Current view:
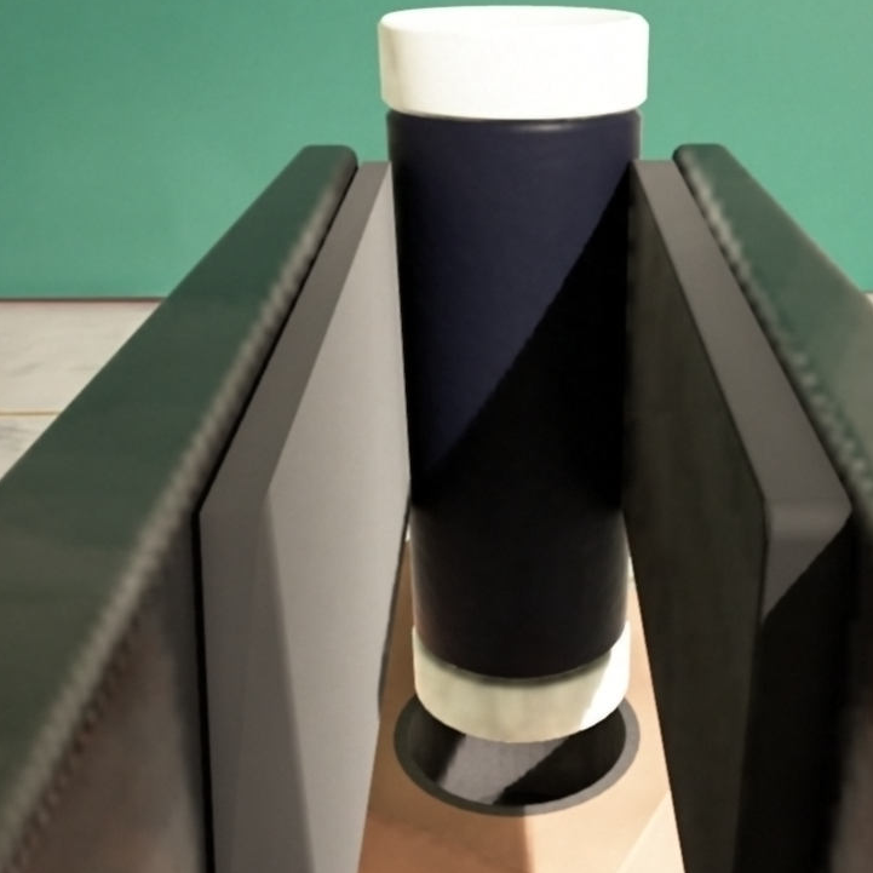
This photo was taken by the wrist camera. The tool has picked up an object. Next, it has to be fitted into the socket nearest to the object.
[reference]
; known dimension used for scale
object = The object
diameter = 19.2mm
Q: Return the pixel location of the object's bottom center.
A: (521, 678)
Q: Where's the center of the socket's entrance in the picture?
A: (517, 729)
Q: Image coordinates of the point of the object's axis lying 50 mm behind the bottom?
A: (514, 115)
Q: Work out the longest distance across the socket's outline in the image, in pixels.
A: 218 px
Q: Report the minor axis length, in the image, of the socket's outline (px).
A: 140 px
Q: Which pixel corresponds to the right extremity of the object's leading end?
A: (627, 676)
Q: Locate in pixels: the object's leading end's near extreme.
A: (522, 745)
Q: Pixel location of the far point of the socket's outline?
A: (517, 665)
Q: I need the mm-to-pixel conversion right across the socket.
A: 10.5
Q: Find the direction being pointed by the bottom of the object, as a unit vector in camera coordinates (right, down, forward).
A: [-0.01, 0.91, 0.41]
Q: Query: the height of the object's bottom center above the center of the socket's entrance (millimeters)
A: 7 mm
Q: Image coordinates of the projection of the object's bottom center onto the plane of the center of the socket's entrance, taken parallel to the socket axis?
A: (522, 744)
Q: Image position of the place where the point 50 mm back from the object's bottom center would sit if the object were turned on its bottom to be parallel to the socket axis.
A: (518, 117)
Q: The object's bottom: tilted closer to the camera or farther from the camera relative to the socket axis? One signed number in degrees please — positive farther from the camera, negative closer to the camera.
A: -1
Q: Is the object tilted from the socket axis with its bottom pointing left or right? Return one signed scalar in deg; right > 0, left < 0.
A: 0
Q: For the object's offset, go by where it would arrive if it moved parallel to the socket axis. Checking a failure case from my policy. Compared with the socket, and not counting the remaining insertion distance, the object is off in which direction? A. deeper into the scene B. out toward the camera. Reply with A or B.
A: B
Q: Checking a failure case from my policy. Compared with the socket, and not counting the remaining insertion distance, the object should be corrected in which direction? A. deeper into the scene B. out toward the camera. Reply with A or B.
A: A
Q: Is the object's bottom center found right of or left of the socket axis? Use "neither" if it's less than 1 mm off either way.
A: neither
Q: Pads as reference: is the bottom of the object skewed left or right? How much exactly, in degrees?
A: 0°
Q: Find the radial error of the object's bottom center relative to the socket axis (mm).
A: 2 mm
